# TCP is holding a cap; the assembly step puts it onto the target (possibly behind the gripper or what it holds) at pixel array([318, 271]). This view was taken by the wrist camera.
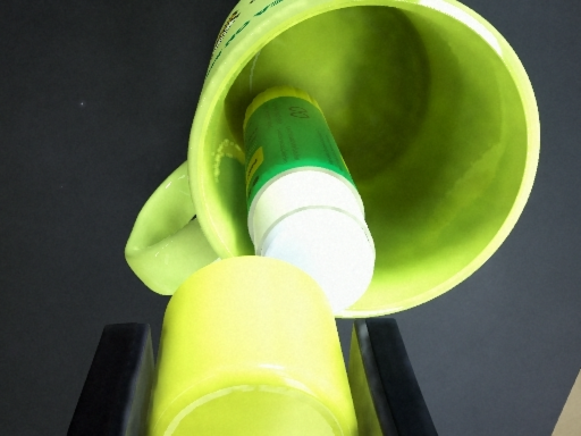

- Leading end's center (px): [249, 329]
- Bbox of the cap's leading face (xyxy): [163, 255, 334, 395]
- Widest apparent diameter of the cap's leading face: 171 px
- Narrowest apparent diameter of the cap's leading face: 140 px
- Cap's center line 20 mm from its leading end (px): [251, 408]
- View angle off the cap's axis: 36 degrees
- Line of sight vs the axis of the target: 31 degrees
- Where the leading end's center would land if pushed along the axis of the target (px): [247, 263]
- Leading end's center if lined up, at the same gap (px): [333, 337]
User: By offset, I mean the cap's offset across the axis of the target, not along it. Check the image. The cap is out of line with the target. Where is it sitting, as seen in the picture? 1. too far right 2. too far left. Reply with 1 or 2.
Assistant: 2
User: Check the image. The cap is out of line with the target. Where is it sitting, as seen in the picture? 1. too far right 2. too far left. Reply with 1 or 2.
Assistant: 2
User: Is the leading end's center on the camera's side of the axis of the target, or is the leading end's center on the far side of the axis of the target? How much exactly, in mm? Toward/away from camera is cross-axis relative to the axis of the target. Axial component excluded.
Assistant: Camera's side, 4.1 mm
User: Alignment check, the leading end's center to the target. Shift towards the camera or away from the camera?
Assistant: Away
